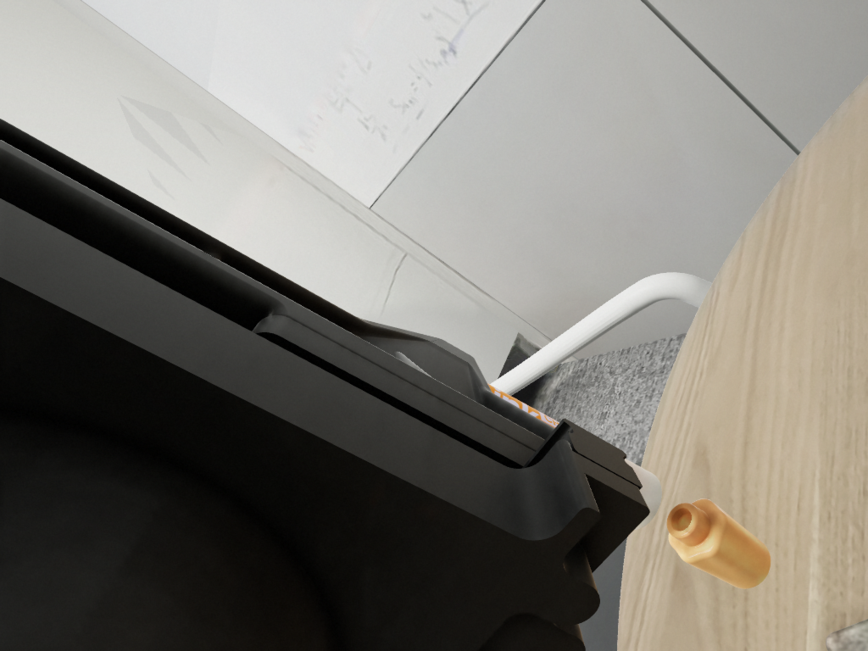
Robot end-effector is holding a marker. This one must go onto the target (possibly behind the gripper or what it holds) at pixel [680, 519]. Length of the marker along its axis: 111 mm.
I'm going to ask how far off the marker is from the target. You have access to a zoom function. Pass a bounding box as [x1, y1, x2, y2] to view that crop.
[580, 420, 720, 560]
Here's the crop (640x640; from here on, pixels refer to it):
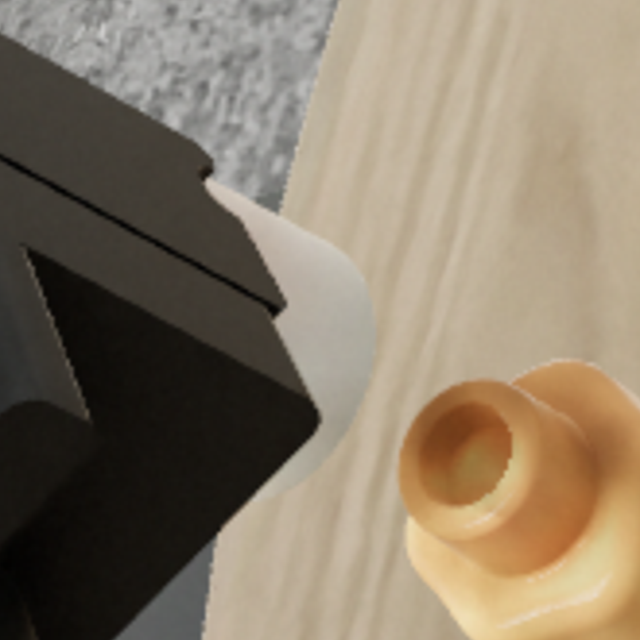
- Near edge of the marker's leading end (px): (355, 424)

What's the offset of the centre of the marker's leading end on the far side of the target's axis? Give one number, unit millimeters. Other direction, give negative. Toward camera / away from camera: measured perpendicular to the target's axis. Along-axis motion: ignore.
+5.0

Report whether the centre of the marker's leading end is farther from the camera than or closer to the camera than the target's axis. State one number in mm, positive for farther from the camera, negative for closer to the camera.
+5.0
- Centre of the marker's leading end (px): (273, 368)

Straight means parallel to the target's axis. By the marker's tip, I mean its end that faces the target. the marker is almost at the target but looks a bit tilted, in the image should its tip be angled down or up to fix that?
its tip should be angled down.
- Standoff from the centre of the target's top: 11.2 mm
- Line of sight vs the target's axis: 46°
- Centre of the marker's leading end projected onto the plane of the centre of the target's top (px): (394, 448)
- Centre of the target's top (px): (462, 453)
